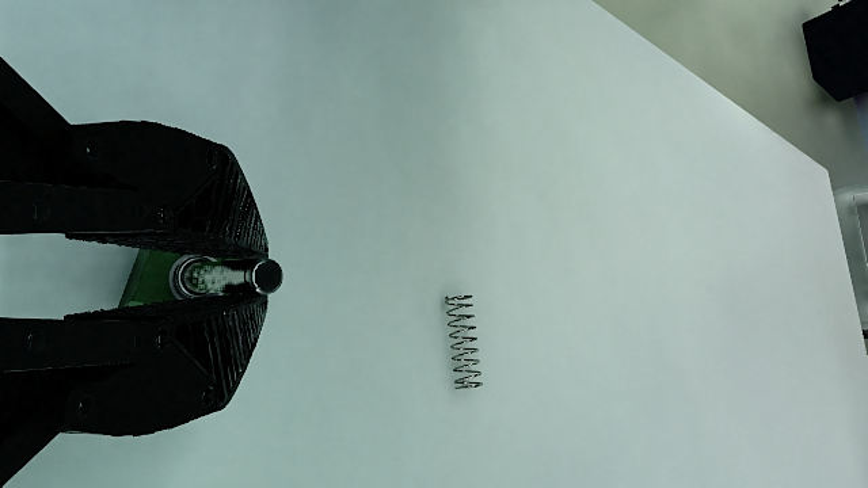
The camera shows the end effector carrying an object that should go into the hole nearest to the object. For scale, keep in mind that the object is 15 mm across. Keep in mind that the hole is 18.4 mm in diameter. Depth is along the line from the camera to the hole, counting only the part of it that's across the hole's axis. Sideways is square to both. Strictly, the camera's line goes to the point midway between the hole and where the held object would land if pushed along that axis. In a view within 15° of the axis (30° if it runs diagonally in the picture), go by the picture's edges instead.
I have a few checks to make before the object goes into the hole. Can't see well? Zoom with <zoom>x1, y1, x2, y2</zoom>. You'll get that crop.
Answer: <zoom>100, 190, 270, 360</zoom>
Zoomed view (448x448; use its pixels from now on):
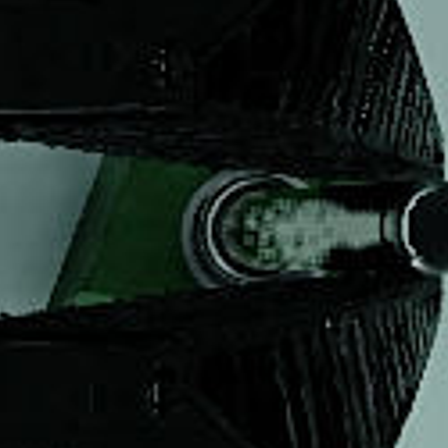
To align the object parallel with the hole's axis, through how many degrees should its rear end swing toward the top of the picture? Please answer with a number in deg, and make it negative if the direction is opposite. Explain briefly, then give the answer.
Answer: Leading end at x=254, y=229
50 mm back along its center line: x=412, y=227
If it were straight, that would be at x=397, y=146
The difference has a component of 77.9 px toward the bottom of the picture
At about 8.87 px/mm, that's 77.9 / 8.87 = 8.8 mm
Its rear end leans asin(8.8 / 50) = 10° that way, so its leading end points toward the top of the picture
Final answer: +10
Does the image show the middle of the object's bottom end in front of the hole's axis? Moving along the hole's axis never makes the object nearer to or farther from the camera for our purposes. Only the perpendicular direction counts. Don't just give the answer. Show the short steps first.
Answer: Leading end at x=254, y=229, hole at x=259, y=236
Gap along the axis ≈ 7.8 mm
Pushed straight in, it lands at x=236, y=240
Its miss has a component of 20.9 px toward the viewer
Scale that way ≈ 7.07 px/mm
Offset = 20.9 / 7.07 = 3.0 mm
Final answer: yes
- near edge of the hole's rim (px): x=202, y=270
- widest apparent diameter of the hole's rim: 134 px
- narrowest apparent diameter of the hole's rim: 125 px
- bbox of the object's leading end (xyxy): [197, 175, 308, 284]
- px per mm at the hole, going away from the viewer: 7.0
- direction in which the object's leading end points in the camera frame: [-0.66, 0.05, 0.75]
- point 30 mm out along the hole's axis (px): x=335, y=193
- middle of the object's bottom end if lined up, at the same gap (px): x=277, y=226
